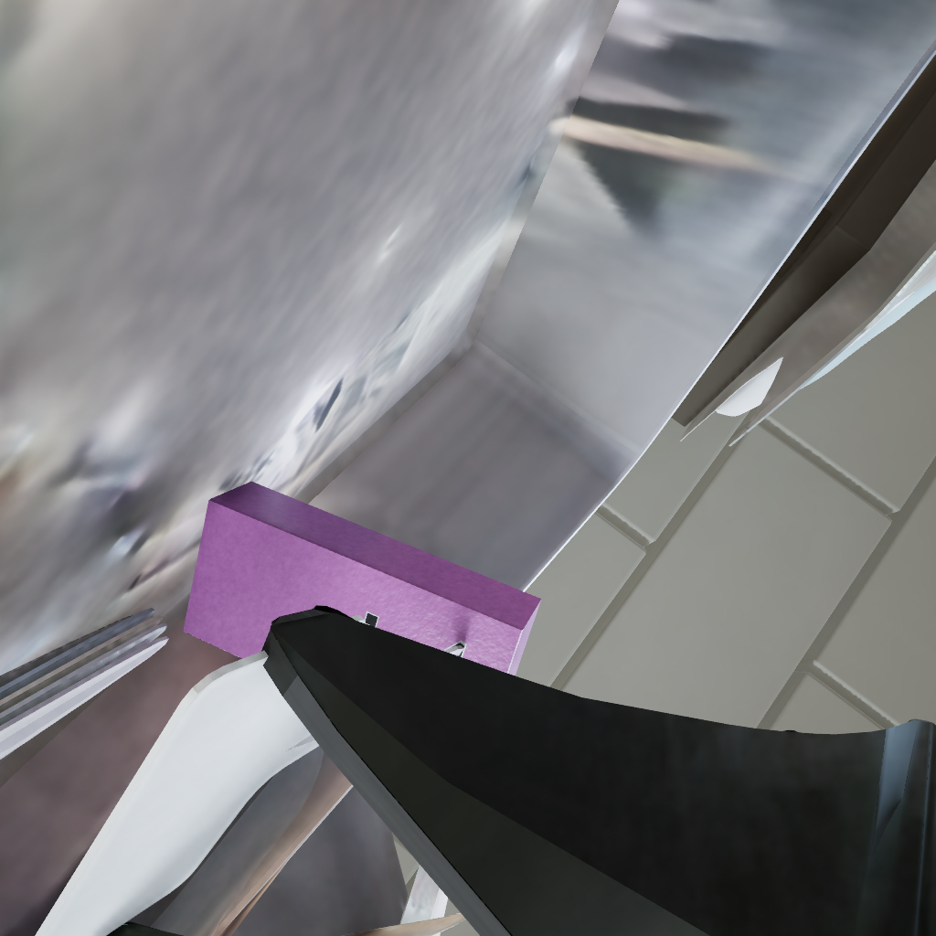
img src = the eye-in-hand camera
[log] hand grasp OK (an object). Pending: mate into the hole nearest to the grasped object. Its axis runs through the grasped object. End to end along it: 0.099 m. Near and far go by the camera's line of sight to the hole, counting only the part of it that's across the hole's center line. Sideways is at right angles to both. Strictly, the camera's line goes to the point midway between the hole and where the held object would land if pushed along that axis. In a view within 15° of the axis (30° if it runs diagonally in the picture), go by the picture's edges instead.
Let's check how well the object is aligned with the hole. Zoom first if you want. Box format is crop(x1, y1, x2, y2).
crop(420, 590, 520, 690)
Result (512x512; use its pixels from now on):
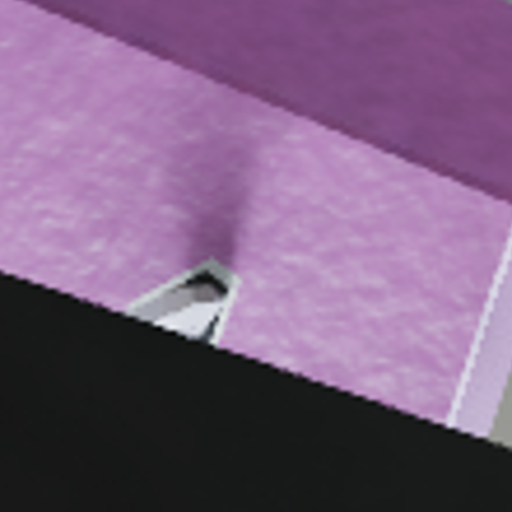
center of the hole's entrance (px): (169, 334)
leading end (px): (206, 308)
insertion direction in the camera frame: [0.30, -0.22, 0.93]
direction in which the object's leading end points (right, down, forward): [0.45, -0.06, 0.89]
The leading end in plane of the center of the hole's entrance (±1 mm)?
yes
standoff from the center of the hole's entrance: 0.0004 m
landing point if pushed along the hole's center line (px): (209, 304)
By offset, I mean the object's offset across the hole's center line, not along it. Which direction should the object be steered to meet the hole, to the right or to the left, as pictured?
It should be steered to the left.
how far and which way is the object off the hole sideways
0.6 mm right
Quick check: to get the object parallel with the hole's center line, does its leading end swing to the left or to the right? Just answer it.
left
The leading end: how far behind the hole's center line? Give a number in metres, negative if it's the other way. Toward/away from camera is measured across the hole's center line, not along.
-0.0025
